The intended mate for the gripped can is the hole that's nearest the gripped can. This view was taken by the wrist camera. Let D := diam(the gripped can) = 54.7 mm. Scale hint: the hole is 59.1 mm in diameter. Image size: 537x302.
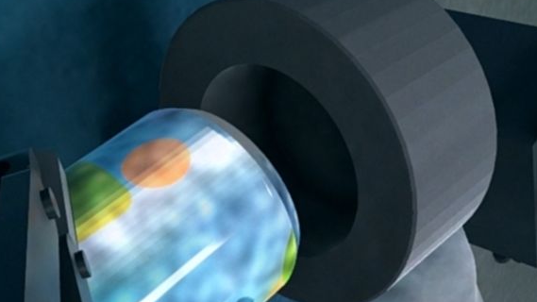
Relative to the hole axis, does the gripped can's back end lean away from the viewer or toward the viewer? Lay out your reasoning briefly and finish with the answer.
If it were straight, the gripped can would be seen about 53° from end-on
It's seen about 61° from end-on
Its back end leans 61 - 53 = 8° away from the viewer, so its leading end points toward the viewer
=> Away
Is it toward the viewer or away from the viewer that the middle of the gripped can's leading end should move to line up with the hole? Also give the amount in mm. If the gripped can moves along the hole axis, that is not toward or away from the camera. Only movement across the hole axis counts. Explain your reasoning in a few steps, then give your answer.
Leading end at [229, 189], hole at [273, 164]
Gap along the axis ≈ 23.5 mm
Pushed straight in, it lands at [288, 154]
Its miss has a component of 18.6 px toward the viewer
Scale that way ≈ 2.34 px/mm
Offset = 18.6 / 2.34 = 7.9 mm
=> Away, 7.9 mm
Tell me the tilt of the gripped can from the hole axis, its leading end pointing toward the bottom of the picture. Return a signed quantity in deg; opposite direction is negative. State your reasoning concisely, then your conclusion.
Leading end at [229, 189]
30 mm back along its center line: [143, 257]
If it were straight, that would be at [141, 242]
The difference has a component of 13.6 px toward the bottom of the picture
At about 4.24 px/mm, that's 13.6 / 4.24 = 3.2 mm
Its back end leans asin(3.2 / 30) = 6° that way, so its leading end points toward the top of the picture
=> -6
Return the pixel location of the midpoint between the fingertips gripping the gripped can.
[59, 285]
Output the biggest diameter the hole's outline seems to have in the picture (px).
210 px
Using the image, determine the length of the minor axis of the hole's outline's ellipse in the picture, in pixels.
135 px
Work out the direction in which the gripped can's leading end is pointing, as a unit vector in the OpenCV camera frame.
[0.65, -0.56, 0.52]
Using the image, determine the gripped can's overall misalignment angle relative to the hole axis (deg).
10°
